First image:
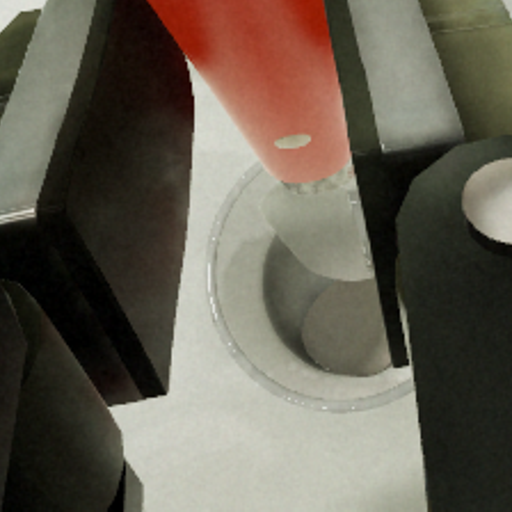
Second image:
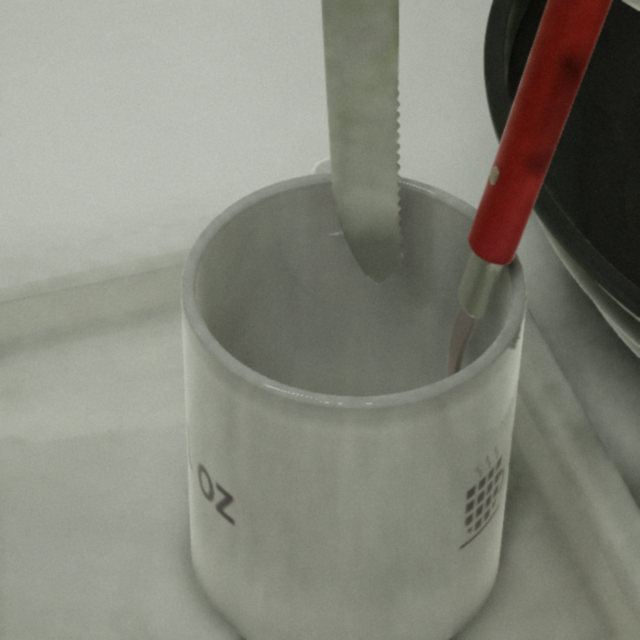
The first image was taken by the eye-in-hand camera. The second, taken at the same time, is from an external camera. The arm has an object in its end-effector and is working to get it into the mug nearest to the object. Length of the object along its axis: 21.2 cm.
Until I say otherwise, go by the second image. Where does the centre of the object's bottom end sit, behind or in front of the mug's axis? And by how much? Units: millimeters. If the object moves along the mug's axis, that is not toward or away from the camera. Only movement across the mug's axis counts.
In front, 2.8 mm
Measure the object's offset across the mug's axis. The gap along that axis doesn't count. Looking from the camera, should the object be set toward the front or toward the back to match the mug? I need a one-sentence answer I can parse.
It should be set toward the back.
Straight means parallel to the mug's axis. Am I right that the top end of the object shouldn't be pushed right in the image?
No
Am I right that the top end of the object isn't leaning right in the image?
Yes
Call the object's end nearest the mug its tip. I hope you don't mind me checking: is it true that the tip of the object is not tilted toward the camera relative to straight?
No
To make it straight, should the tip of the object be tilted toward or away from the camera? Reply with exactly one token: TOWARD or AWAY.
AWAY
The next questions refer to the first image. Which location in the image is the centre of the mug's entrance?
[339, 264]
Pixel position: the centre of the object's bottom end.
[356, 278]
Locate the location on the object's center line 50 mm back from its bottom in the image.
[341, 244]
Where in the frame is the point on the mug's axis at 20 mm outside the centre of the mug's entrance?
[334, 259]
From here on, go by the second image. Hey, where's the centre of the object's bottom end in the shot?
[380, 282]
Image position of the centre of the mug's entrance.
[354, 281]
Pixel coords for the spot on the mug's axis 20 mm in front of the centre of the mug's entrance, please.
[356, 217]
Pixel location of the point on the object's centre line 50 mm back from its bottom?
[374, 102]
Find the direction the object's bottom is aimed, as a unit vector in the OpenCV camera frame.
[0.04, 0.78, 0.62]
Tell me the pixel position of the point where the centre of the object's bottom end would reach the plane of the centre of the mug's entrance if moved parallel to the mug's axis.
[379, 290]
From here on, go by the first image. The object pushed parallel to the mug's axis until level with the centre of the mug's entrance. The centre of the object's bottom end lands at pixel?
[356, 279]
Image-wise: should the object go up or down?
Up
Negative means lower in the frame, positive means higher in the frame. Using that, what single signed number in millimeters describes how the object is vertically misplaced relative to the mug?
-4.2 mm
